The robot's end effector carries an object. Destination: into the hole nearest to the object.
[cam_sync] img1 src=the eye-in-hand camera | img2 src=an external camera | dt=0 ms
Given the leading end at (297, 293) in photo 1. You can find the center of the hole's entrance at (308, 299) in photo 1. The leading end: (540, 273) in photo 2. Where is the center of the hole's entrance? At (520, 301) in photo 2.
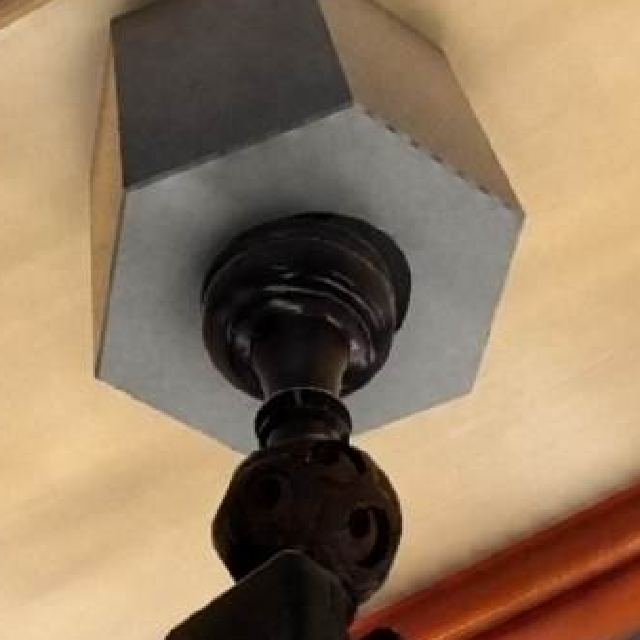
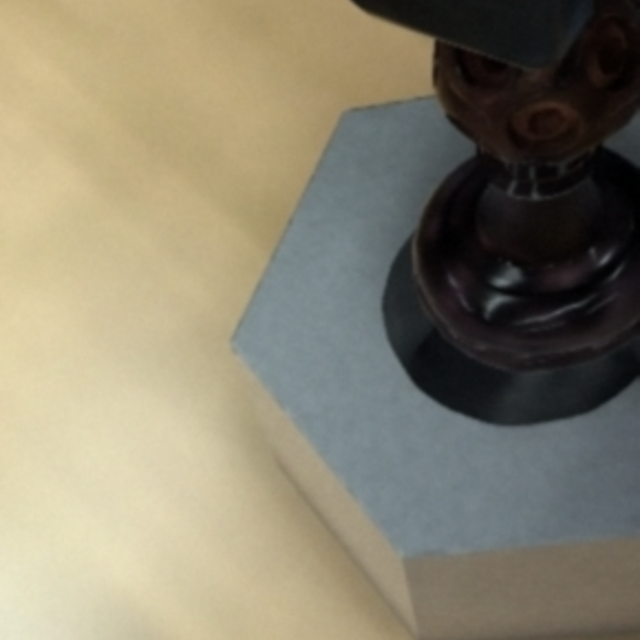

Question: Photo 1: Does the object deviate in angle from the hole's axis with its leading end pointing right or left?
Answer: right
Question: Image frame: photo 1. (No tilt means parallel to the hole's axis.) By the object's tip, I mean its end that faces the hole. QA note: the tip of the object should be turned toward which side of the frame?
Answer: Left
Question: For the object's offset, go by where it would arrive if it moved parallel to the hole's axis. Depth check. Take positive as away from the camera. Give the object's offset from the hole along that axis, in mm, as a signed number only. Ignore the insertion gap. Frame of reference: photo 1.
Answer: -3.4
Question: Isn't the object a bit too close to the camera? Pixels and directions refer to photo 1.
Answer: Yes
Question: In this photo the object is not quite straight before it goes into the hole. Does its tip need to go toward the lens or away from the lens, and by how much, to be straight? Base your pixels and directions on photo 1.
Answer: Toward the lens, 2°
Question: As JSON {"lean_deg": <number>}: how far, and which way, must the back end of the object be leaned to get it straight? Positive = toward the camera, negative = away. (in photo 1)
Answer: {"lean_deg": -2}
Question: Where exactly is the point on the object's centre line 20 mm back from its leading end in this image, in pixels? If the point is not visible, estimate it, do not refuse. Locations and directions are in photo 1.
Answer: (300, 390)
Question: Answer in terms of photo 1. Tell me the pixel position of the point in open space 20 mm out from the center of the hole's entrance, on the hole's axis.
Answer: (332, 396)
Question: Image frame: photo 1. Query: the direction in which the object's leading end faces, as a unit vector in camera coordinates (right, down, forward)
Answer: [0.01, -0.44, 0.90]
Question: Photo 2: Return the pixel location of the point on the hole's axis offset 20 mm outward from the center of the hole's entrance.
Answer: (520, 233)
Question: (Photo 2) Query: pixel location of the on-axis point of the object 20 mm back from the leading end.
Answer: (537, 181)
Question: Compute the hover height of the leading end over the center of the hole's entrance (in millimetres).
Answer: 1.9 mm
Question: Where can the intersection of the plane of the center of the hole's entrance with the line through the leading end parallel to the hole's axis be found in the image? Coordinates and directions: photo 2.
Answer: (540, 279)
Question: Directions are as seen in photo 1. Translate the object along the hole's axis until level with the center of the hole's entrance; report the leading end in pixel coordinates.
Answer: (295, 285)
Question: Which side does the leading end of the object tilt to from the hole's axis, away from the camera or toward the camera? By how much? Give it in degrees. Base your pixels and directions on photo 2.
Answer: toward, 7 degrees
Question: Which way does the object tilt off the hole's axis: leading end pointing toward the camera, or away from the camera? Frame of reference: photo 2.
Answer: toward
